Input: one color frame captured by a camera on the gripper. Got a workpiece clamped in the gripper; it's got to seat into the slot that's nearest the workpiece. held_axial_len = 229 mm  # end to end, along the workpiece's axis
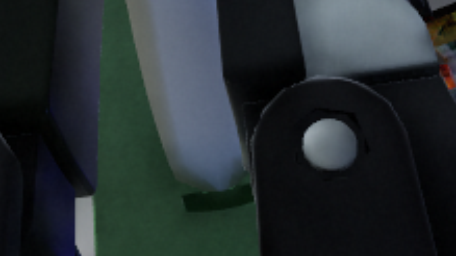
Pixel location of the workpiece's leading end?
(219, 184)
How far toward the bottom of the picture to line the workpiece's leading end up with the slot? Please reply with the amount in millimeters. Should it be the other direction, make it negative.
-1.2
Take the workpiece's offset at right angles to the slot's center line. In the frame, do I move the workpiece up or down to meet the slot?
up
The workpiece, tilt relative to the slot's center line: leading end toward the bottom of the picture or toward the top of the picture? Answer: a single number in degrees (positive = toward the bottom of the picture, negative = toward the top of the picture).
+16
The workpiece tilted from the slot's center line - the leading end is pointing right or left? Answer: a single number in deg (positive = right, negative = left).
+5
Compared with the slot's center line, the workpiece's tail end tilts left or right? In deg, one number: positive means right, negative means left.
-5
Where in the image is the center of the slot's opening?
(223, 198)
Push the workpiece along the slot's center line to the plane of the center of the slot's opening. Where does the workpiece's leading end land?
(222, 204)
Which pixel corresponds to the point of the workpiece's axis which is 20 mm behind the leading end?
(206, 127)
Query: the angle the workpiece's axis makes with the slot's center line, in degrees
17
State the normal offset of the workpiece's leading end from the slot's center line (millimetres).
1.2
